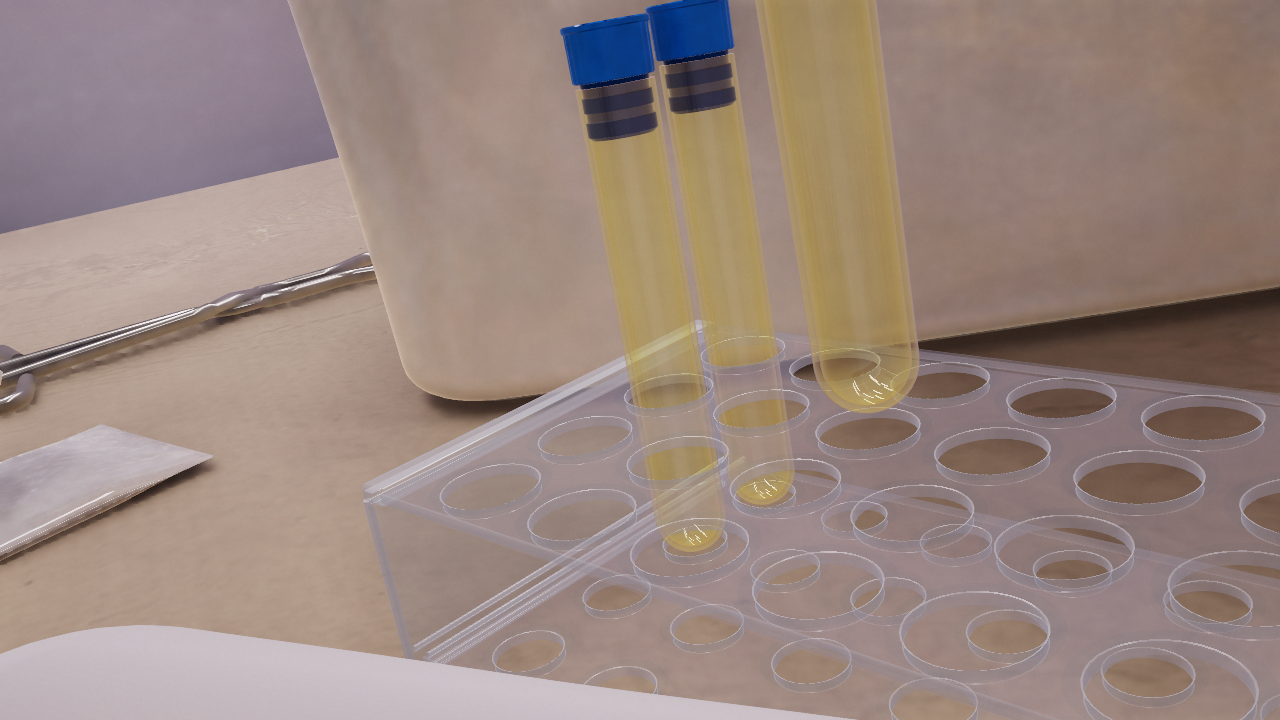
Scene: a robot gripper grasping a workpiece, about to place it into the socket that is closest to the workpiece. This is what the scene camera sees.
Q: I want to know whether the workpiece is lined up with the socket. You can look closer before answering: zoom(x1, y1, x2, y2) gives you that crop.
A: zoom(480, 10, 1190, 720)
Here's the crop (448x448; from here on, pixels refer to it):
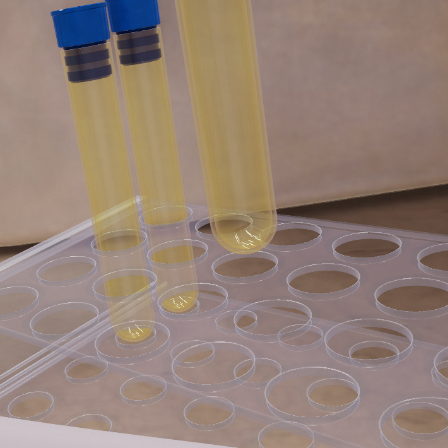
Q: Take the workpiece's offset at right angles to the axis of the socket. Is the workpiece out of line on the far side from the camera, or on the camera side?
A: On the camera side, 2.1 mm.
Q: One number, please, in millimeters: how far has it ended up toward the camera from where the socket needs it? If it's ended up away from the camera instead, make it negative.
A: +2.1 mm
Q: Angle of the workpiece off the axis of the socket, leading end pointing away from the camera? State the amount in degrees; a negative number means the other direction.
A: 0
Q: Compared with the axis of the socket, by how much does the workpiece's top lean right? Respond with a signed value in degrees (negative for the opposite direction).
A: -1
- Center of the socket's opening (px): [272, 316]
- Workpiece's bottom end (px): [247, 251]
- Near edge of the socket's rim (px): [274, 334]
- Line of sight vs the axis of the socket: 63 deg
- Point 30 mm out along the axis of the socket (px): [254, 159]
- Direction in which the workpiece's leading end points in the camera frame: [0.19, 0.93, 0.32]
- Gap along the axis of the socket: 14.1 mm
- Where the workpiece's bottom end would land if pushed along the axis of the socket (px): [256, 323]
